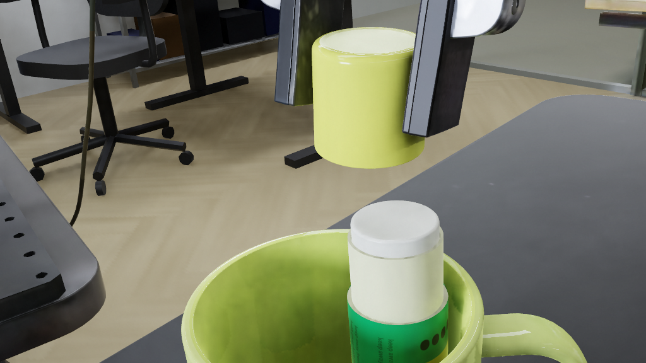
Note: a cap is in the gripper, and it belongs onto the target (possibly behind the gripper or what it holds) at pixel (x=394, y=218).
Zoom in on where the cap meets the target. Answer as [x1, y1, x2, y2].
[160, 0, 480, 320]
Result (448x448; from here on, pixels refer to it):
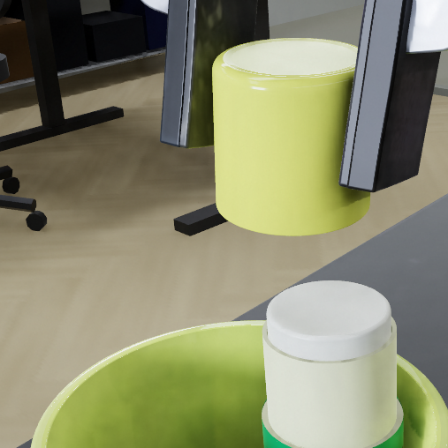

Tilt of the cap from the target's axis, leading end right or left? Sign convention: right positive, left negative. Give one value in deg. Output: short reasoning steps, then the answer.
Leading end at (292, 201)
20 mm back along its center line: (293, 106)
If it were straight, that would be at (288, 104)
The difference has a component of 5.3 px right
At about 5.27 px/mm, that's 5.3 / 5.27 = 1.0 mm
Its upper end leans asin(1.0 / 20) = 3° that way, so its leading end points left
Final answer: -3

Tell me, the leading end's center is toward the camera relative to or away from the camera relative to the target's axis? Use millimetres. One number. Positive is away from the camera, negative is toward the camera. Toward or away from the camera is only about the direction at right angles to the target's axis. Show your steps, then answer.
Leading end at (292, 201), target at (328, 306)
Gap along the axis ≈ 19.3 mm
Pushed straight on, it lands at (296, 287)
Its miss has a component of 19.6 px away from the camera
Scale that way ≈ 2.25 px/mm
Offset = 19.6 / 2.25 = 8.7 mm
Final answer: +8.7

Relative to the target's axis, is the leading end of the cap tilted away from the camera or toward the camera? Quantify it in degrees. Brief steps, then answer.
If it were straight, the cap would be seen about 69° from end-on
It's seen about 65° from end-on
Its upper end leans 69 - 65 = 4° toward the camera, so its leading end points away from the camera
Final answer: Away, 4°

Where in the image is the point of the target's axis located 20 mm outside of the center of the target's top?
(325, 213)

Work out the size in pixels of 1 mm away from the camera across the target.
2.4

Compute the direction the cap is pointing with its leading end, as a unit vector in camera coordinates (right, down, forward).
[0.03, 0.88, 0.47]

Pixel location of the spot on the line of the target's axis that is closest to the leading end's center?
(325, 217)
